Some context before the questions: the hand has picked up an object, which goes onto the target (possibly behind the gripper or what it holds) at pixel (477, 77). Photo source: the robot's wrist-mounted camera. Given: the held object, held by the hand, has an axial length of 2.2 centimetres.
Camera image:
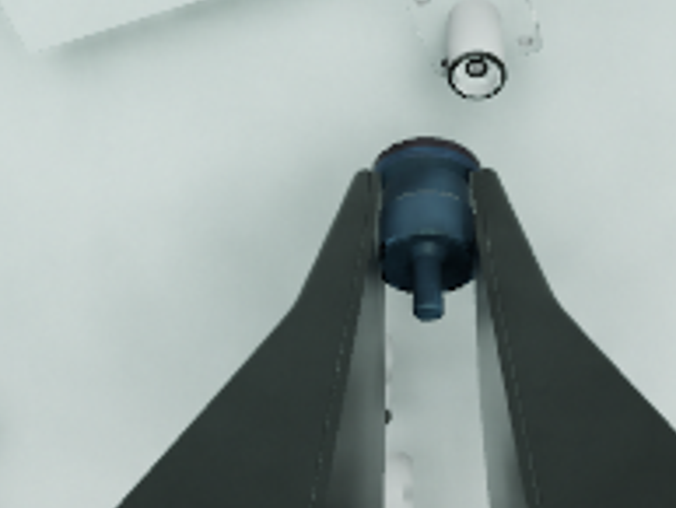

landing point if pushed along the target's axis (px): (427, 81)
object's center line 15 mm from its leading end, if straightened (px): (426, 254)
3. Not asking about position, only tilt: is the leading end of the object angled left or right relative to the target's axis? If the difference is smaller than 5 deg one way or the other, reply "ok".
ok
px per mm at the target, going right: 7.1
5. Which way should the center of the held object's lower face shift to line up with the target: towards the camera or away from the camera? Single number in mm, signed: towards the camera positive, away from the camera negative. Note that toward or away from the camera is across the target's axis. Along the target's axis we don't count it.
+0.6
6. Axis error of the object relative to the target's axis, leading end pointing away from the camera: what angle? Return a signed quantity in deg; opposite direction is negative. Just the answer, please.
-8.9
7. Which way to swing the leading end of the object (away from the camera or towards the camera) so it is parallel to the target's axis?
away
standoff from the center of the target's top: 19.7 mm
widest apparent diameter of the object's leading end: 112 px
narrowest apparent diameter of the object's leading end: 73 px
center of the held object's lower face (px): (426, 172)
